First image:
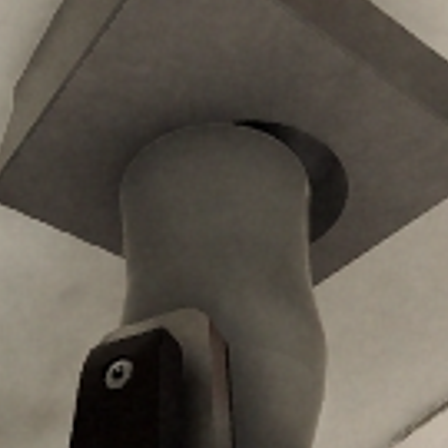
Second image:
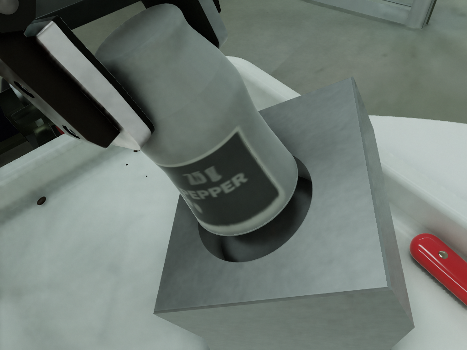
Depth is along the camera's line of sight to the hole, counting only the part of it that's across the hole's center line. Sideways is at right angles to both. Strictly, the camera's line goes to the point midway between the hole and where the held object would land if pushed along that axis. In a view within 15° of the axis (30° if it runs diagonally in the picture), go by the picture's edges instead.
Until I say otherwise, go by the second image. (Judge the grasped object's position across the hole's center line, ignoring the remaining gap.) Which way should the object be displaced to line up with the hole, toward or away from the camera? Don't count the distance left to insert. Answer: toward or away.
toward

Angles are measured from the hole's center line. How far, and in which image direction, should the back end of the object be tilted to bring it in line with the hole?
4° to the left

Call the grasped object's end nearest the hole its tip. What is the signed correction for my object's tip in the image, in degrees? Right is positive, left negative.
4°

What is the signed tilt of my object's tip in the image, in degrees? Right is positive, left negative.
-4°
